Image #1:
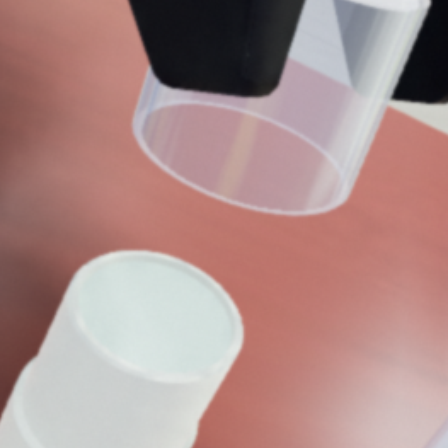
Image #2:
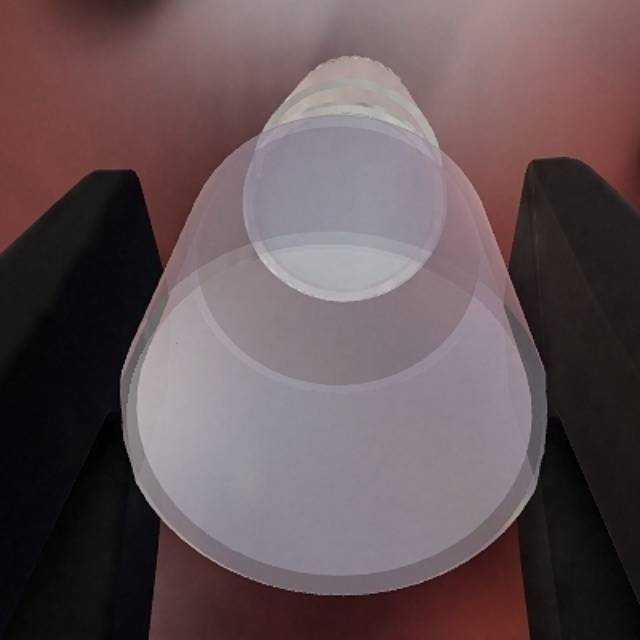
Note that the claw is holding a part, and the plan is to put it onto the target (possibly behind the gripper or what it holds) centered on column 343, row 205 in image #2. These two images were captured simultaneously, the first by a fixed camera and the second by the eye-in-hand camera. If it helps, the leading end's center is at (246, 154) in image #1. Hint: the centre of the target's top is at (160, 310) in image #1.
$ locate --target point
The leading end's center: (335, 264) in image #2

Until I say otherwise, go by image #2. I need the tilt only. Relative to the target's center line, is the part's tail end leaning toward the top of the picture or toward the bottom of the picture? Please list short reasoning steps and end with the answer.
Leading end at (335, 264)
20 mm back along its center line: (330, 394)
If it were straight, that would be at (327, 349)
The difference has a component of 46.3 px toward the bottom of the picture
At about 15.1 px/mm, that's 46.3 / 15.1 = 3.1 mm
Its tail end leans asin(3.1 / 20) = 9° that way, so its leading end points toward the top of the picture
Answer: down

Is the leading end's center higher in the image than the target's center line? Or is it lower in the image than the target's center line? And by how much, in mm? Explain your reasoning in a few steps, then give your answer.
Leading end at (335, 264), target at (343, 205)
Gap along the axis ≈ 26.3 mm
Pushed straight on, it lands at (341, 202)
Its miss has a component of 2.9 px toward the top of the picture
Scale that way ≈ 9.0 px/mm
Offset = 2.9 / 9.0 = 0.3 mm
Answer: higher, 0.3 mm

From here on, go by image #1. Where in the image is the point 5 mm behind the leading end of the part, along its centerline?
(260, 115)

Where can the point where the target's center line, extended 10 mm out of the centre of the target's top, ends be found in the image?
(189, 254)

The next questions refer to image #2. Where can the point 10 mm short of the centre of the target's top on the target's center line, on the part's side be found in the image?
(342, 225)

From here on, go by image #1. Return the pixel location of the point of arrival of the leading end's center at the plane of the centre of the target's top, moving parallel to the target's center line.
(163, 312)
